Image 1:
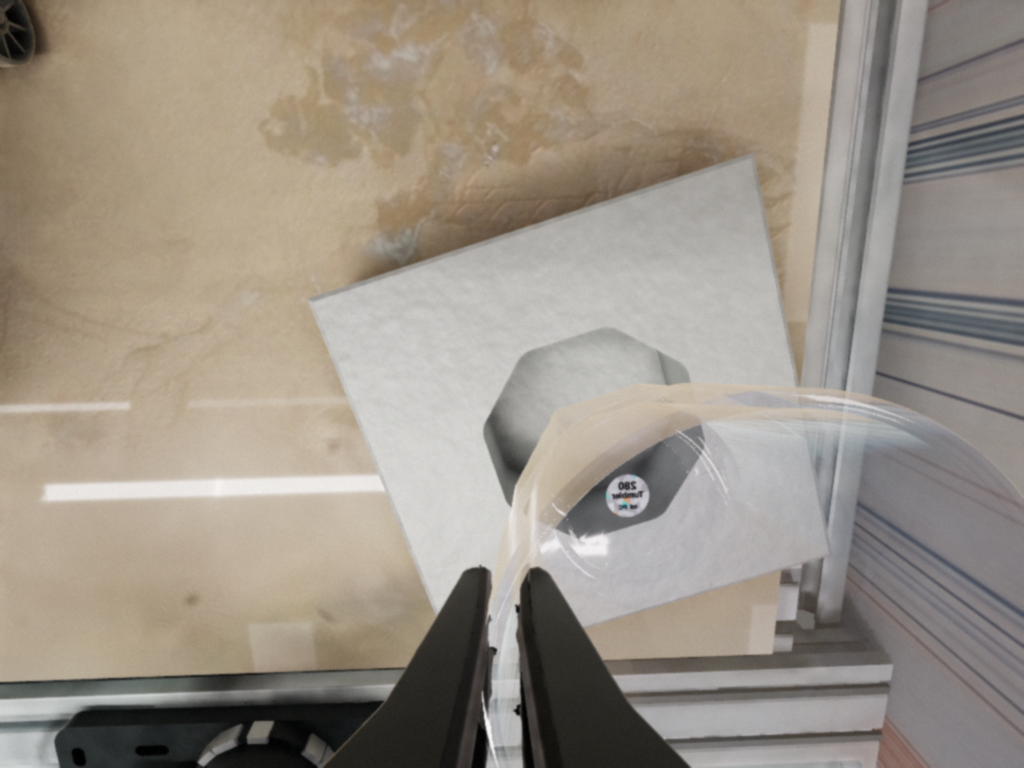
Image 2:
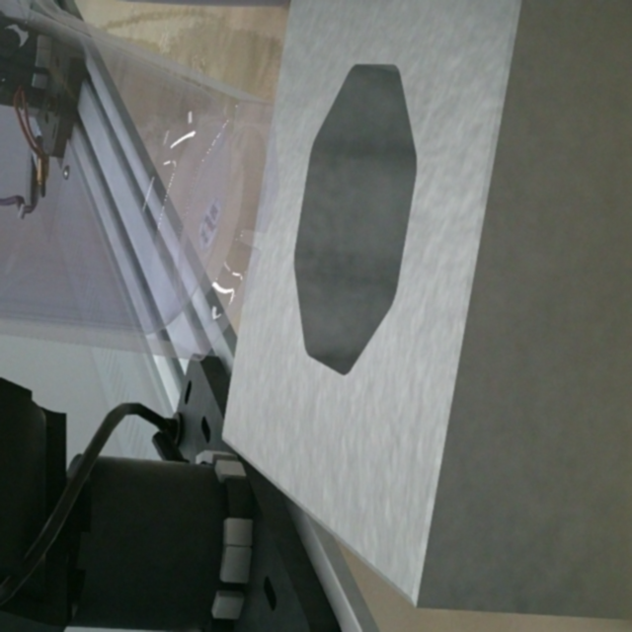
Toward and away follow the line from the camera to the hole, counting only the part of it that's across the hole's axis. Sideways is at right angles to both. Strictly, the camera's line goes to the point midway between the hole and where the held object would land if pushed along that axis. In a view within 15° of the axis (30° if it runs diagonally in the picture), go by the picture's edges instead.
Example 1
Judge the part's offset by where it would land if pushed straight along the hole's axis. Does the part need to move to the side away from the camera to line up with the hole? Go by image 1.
No
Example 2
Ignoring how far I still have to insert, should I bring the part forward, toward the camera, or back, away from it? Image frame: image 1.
I should bring it forward.
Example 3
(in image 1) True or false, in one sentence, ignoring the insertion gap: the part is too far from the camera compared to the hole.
True, it is too far from the camera.
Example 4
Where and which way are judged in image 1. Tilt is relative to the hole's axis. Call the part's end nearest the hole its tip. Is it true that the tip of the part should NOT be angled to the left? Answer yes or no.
yes
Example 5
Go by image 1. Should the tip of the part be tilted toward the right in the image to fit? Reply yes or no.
yes
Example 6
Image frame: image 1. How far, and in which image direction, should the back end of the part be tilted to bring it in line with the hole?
4° to the left
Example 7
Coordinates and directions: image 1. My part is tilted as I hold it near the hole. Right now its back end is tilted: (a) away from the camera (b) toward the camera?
b
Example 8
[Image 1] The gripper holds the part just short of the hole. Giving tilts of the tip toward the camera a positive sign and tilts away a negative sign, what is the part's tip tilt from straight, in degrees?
-6°
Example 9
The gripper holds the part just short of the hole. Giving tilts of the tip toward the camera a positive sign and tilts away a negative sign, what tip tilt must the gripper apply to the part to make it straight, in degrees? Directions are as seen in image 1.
+6°
